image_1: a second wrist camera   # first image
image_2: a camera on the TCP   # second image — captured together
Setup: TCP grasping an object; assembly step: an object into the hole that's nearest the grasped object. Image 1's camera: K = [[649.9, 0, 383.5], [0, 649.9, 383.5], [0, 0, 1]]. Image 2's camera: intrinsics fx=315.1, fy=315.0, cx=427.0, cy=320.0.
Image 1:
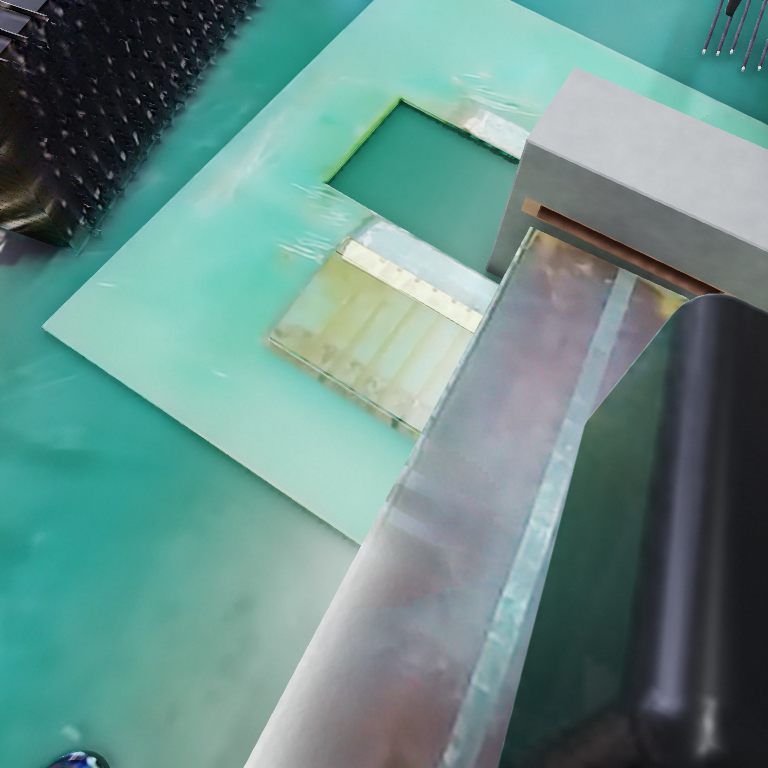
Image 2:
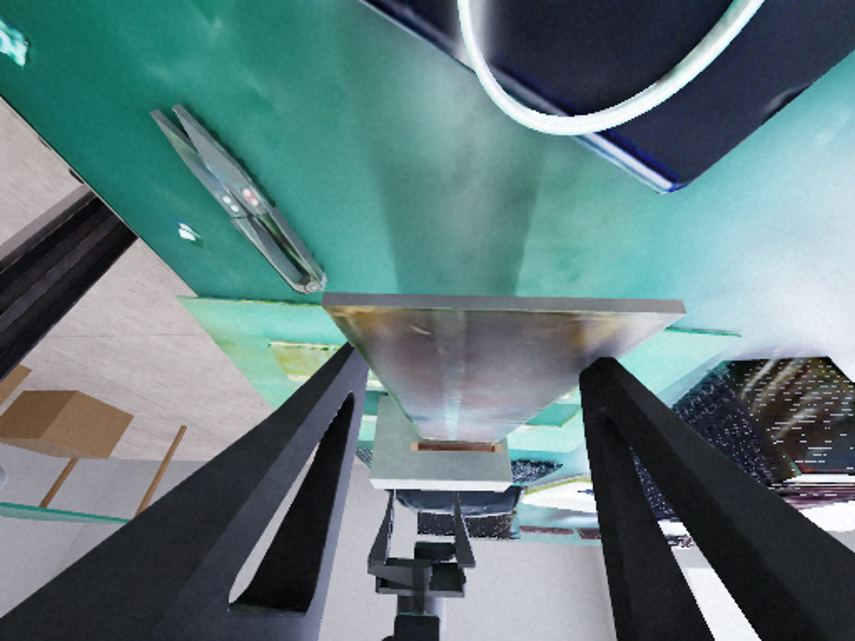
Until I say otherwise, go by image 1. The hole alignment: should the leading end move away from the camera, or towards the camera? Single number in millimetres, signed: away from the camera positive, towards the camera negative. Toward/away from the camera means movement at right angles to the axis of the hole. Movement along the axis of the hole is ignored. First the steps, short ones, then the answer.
Image 1: leading end at (612, 266), hole at (626, 253)
Image 2: leading end at (458, 439), hole at (456, 447)
Let g be the gap along the axis, d the offset away from image 1's camera, and s the offset to the right in image 1
s ≈ -2.4 mm
In image 1 it looks 6.5 mm out along the axis: 0.75 g + 0.66 d = 6.5
In image 2 it looks 7.4 mm out along the axis: 0.29 g + 0.89 d - 0.35 s = 7.4
Solving: g = 3.1 mm, d = 6.4 mm
Final answer: -6.4
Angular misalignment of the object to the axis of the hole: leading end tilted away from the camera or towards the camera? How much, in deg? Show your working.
If it were straight, the object would be seen about 50° from end-on
It's seen about 39° from end-on
Its tail end leans 50 - 39 = 11° towards the camera, so its leading end points away from the camera
Final answer: away, 11°
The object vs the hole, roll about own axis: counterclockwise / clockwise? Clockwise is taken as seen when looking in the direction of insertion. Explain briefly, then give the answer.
Across its leading end, its midline runs from (529, 227) to (697, 306)
Matched to the hole, that would run from (528, 230) to (699, 303)
So it's rolled about 3° clockwise
Final answer: clockwise
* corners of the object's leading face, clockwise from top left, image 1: (531, 224), (699, 303), (694, 308), (528, 230)
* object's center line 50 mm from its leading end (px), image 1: (577, 355)
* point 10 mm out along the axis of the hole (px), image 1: (616, 272)
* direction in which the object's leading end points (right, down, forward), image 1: [0.43, -0.71, 0.55]
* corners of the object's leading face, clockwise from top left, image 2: (422, 435), (495, 439), (495, 443), (422, 438)
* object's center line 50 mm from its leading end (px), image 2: (460, 433)
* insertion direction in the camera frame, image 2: [-0.01, 0.61, 0.79]
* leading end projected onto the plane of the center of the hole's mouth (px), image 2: (458, 440)
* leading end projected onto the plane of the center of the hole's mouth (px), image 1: (615, 260)
